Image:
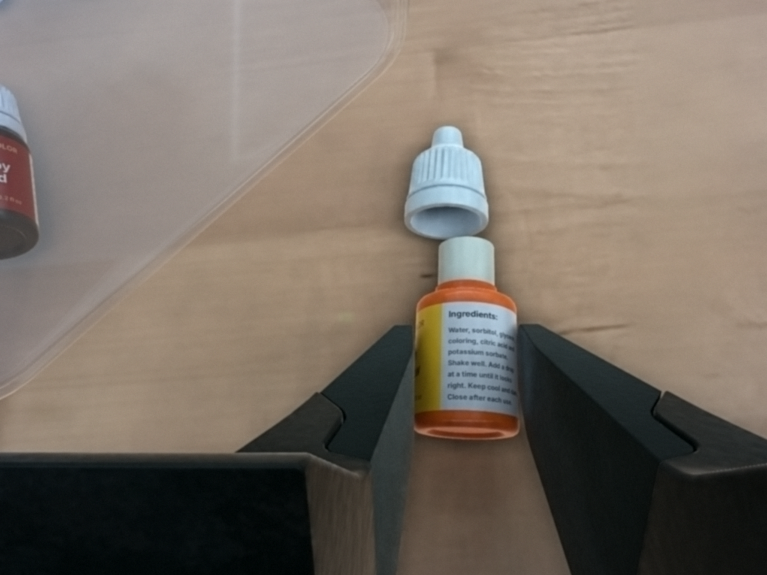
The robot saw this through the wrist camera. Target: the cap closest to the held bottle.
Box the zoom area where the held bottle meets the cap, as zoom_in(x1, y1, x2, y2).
zoom_in(310, 140, 680, 510)
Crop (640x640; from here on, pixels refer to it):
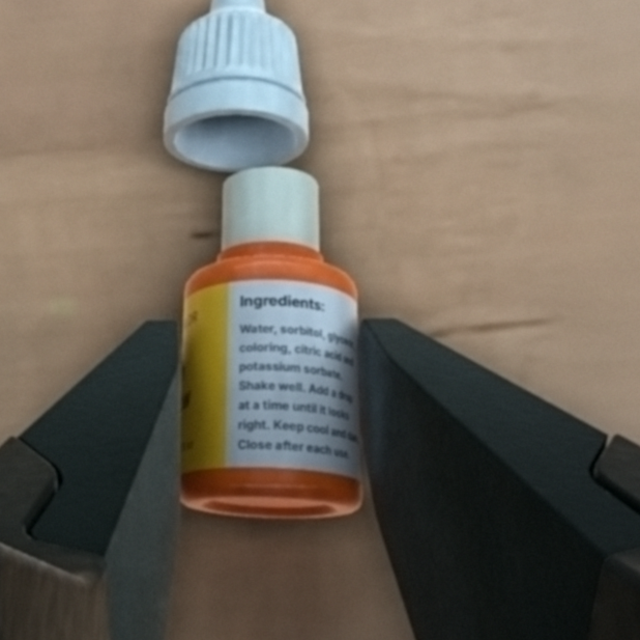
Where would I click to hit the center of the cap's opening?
(235, 142)
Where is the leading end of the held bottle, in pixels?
(270, 187)
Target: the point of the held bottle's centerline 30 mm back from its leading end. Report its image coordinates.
(269, 449)
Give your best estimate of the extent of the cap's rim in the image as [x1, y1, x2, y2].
[174, 114, 296, 168]
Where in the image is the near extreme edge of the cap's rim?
(234, 114)
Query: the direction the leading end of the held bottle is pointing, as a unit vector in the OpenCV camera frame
[0.05, -0.94, 0.35]
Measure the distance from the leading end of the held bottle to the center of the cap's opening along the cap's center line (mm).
6.5 mm
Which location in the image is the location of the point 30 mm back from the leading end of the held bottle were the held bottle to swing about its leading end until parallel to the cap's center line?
(268, 450)
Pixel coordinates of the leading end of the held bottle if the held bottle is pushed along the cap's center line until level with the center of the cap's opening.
(270, 136)
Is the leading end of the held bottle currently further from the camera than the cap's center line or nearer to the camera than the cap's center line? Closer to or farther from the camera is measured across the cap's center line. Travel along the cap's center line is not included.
nearer
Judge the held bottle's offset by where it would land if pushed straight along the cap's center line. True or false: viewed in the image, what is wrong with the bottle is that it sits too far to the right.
True
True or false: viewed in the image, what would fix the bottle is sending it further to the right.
False
